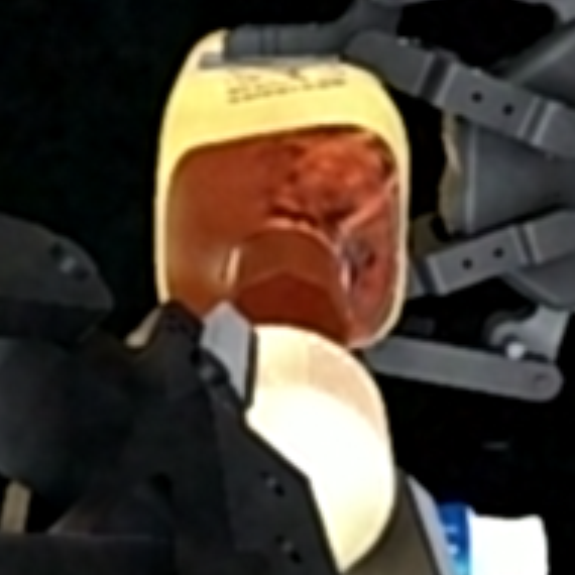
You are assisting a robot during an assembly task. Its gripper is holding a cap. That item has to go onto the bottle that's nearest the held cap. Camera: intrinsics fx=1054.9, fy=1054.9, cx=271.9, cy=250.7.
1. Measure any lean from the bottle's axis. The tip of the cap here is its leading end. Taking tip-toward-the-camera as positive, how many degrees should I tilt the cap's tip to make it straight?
7 degrees
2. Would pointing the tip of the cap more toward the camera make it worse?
No
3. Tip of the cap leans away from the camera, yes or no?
Yes
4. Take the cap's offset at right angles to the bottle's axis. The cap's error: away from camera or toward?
Away from the camera.
